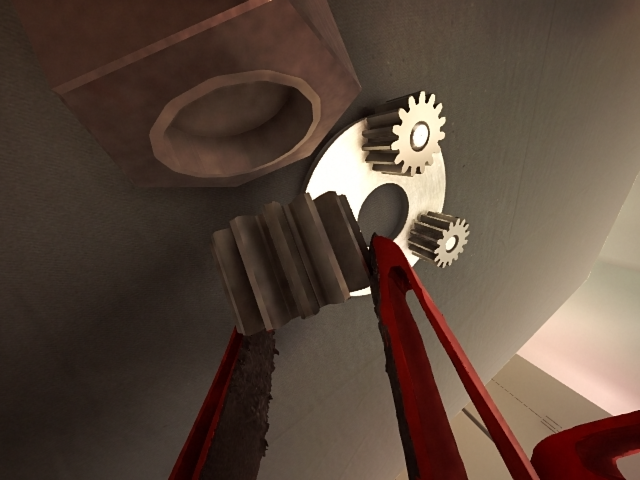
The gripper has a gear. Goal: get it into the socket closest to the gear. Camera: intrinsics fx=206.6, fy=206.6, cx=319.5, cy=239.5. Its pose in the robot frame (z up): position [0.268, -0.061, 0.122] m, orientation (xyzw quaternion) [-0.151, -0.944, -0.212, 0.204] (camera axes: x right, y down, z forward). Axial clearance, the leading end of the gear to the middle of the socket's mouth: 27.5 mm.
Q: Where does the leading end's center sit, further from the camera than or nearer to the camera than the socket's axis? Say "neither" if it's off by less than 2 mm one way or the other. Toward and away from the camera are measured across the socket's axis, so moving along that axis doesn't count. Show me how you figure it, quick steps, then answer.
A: Leading end at x=282, y=222, socket at x=247, y=140
Gap along the axis ≈ 27.5 mm
Pushed straight in, it lands at x=247, y=140
Its miss has a component of 0.1 px nearer to the camera
Scale that way ≈ 1.76 px/mm
Offset = 0.1 / 1.76 = 0.1 mm
Answer: neither
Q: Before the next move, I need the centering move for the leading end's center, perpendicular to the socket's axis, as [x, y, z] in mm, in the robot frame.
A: [0.0, 0.0, -0.1]
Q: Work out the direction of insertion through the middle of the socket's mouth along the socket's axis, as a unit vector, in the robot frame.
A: [0.00, -0.89, -0.46]
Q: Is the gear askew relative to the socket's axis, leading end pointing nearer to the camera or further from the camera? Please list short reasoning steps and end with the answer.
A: If it were straight, the gear would be seen about 84° from end-on
It's seen about 76° from end-on
Its back end leans 84 - 76 = 8° nearer to the camera, so its leading end points further from the camera
Answer: Further
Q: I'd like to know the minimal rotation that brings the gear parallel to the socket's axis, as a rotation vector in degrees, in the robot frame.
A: [-7, -2, 3]
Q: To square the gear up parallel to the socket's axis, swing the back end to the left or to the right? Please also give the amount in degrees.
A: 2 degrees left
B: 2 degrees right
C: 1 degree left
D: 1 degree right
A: B
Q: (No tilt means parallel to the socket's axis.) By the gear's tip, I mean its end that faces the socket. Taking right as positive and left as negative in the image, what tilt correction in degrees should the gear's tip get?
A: -2°
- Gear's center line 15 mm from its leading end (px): x=299, y=268
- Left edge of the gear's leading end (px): x=214, y=246
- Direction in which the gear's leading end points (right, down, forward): [-0.36, -0.93, 0.11]
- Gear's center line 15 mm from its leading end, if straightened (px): x=300, y=267
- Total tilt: 8 degrees
